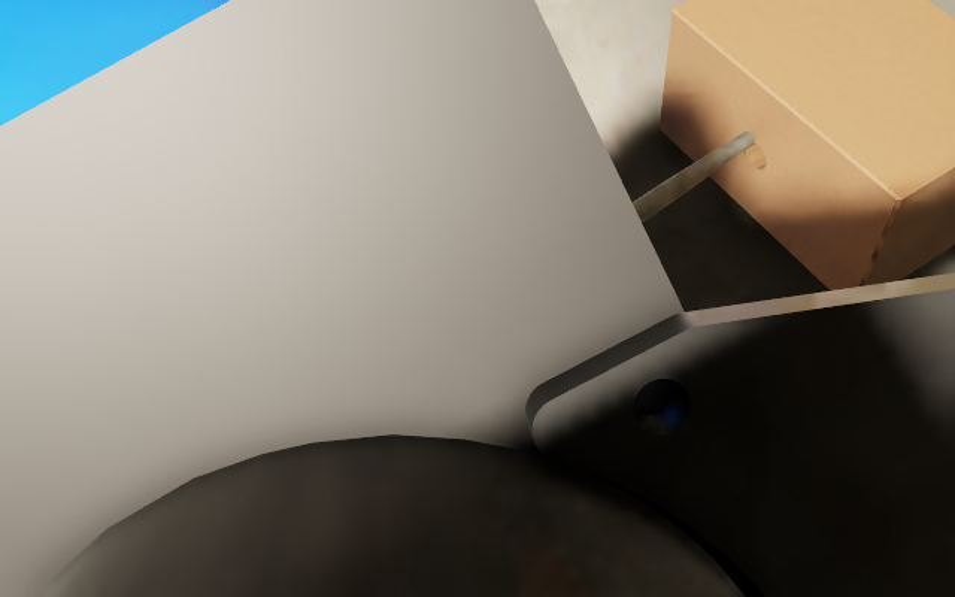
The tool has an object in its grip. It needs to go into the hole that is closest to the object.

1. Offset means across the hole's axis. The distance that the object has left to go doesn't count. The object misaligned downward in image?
No
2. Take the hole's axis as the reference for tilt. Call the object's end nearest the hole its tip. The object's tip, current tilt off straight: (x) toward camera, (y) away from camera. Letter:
y
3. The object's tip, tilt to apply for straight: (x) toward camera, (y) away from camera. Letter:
x
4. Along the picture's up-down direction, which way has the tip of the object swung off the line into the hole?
Upward
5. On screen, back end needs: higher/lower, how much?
Higher, 4°
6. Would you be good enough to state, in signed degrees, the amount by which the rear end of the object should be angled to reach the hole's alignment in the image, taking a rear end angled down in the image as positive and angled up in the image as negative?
-4°
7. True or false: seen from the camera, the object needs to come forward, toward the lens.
False
